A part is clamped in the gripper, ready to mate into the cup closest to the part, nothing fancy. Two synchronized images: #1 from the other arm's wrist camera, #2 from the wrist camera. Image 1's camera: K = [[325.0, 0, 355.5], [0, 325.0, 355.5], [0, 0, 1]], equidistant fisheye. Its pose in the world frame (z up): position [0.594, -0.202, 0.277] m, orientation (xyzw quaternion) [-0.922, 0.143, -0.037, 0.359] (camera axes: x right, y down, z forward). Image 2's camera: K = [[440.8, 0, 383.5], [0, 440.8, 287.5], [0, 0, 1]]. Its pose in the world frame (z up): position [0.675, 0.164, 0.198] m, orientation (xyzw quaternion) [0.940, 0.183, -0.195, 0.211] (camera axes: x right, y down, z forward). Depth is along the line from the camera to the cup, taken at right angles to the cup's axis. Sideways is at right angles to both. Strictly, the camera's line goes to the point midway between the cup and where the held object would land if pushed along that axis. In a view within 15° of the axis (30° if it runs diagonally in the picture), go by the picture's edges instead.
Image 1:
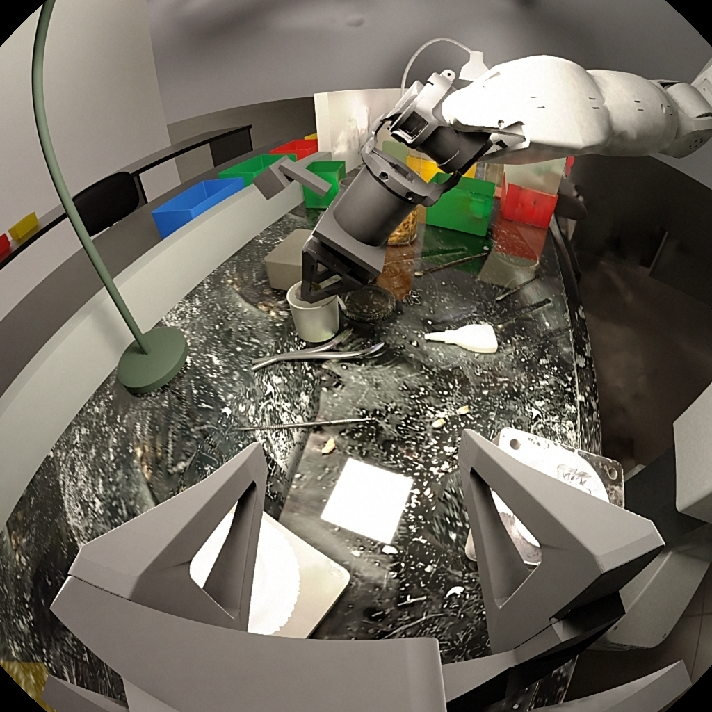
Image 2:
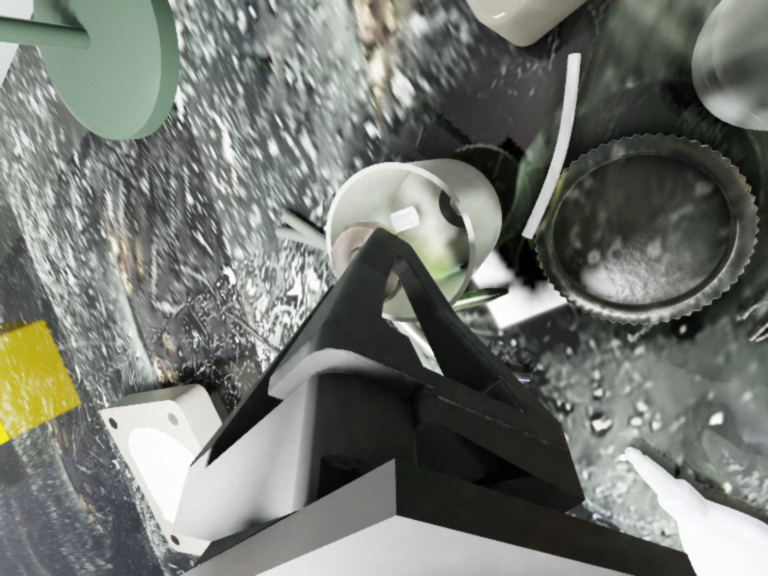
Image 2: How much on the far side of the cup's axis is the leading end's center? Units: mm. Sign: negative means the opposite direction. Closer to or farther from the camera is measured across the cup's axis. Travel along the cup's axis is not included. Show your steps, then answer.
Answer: Image 2: leading end at [372, 261], cup at [395, 247]
Image 1: leading end at [308, 293], cup at [312, 292]
Let g be the gap along the axis, d the offset away from image 2's camera, and s the offset downward in image 2
s ≈ 0.2 mm
In image 2 it looks 10.0 mm out along the axis: 0.49 g + 0.87 d = 10.0
In image 1 it looks -0.2 mm out along the axis: 0.81 g - 0.49 d - 0.31 s = -0.2
Solving: g = 5.1 mm, d = 8.6 mm
So: +8.6
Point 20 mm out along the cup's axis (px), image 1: [310, 278]
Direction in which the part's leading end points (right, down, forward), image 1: [0.07, 0.67, 0.74]
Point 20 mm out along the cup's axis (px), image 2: [369, 262]
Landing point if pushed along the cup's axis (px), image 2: [378, 257]
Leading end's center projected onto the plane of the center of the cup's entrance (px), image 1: [309, 297]
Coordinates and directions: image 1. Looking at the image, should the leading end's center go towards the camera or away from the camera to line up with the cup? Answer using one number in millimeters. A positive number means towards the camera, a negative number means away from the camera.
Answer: -7.3
